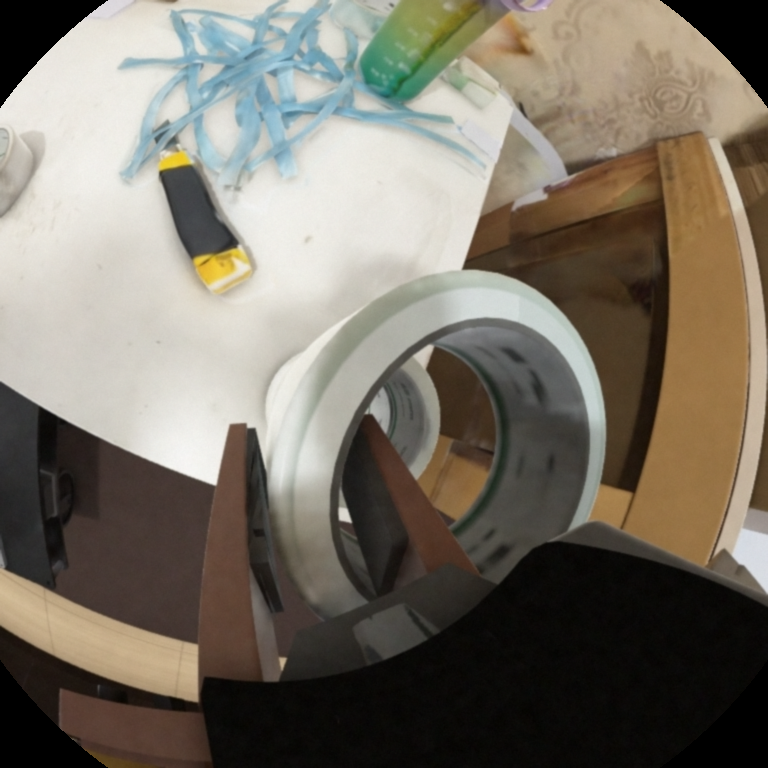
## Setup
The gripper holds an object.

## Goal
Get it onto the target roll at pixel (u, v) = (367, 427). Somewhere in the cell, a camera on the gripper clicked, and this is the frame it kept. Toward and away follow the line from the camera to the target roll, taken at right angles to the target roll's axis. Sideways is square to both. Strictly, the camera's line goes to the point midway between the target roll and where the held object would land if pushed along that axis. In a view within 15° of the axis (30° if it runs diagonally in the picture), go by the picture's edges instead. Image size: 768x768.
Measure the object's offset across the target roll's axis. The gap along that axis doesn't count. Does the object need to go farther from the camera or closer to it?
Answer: Farther from the camera, by 16.6 mm.
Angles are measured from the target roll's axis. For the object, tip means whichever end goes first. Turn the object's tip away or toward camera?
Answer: toward
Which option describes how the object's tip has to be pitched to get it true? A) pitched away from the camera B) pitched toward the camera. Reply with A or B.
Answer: B
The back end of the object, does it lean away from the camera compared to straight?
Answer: No
